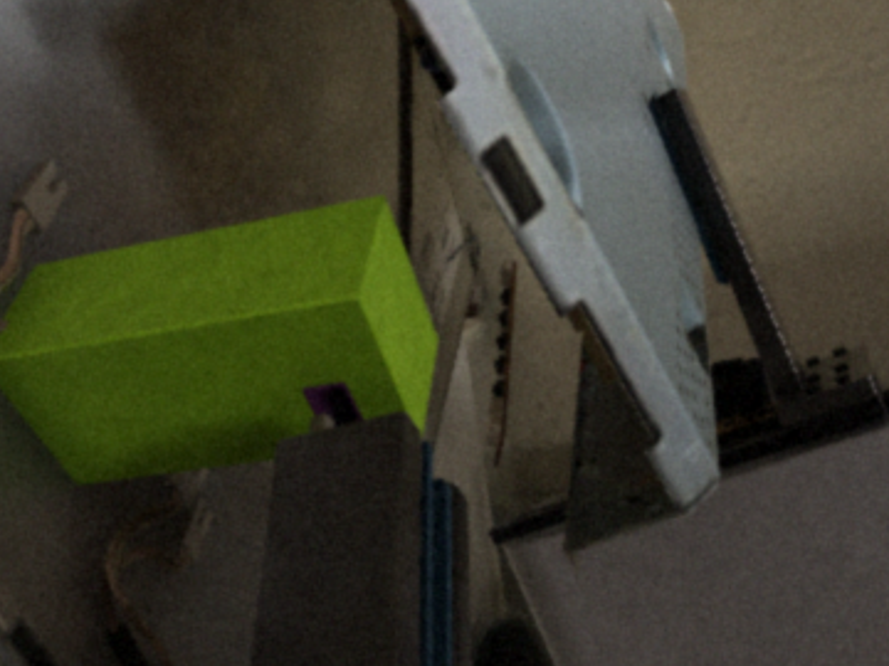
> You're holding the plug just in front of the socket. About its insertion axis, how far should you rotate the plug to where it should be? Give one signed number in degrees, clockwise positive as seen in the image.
+16°
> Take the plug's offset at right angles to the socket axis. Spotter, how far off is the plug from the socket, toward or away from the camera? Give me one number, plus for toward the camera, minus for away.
+3 mm
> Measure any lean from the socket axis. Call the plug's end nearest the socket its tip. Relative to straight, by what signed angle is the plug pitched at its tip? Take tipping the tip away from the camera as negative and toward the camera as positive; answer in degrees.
+7°
